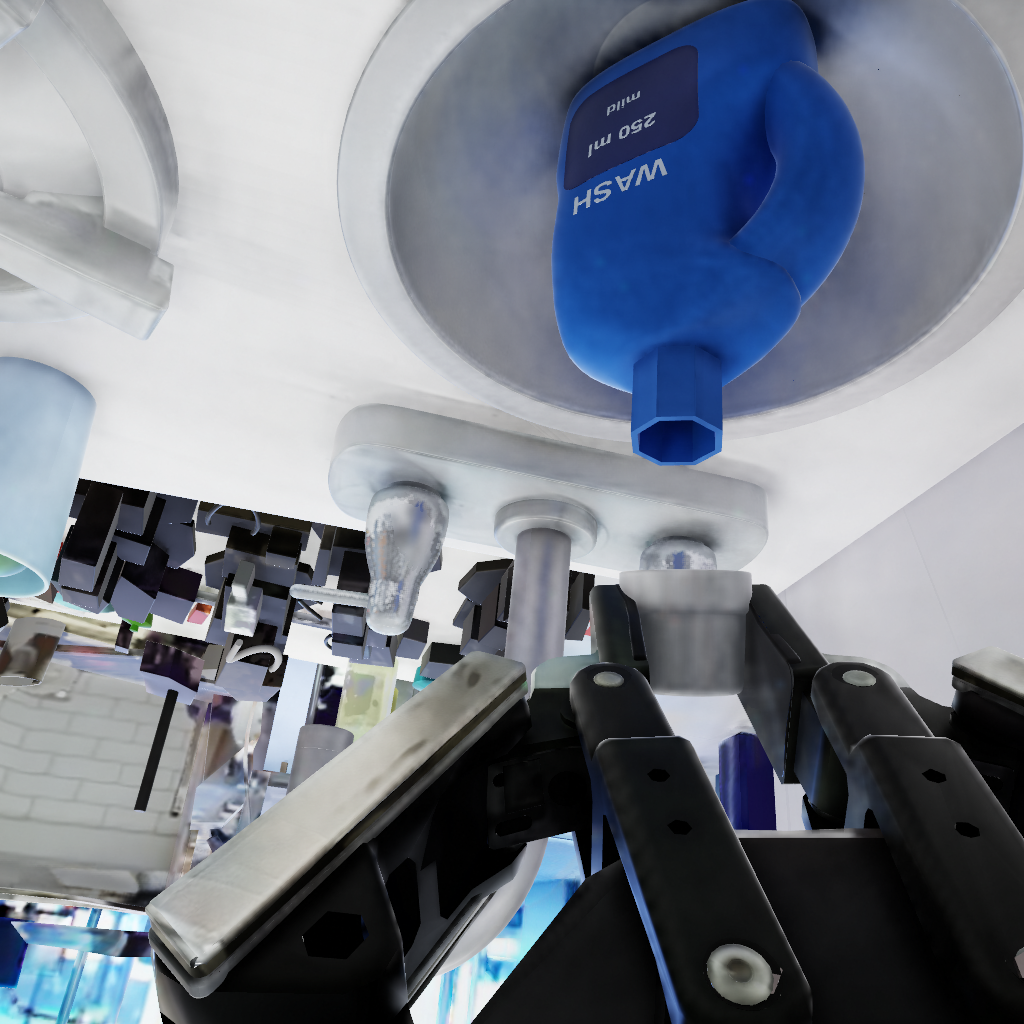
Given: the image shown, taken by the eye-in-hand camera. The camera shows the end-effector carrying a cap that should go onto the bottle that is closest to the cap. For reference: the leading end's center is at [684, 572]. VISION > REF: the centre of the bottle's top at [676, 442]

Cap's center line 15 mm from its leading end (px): [685, 649]
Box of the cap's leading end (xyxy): [619, 569, 751, 575]
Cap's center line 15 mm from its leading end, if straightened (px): [684, 645]
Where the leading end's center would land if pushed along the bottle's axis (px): [683, 445]
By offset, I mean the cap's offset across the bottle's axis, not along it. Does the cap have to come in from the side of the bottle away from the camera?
Yes
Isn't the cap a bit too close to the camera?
No
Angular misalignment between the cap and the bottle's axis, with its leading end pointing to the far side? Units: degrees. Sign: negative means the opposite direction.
-22
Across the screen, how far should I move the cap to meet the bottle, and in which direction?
1.5 mm to the left
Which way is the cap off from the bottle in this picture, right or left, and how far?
Right, 1.5 mm
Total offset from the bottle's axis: 1.8 mm
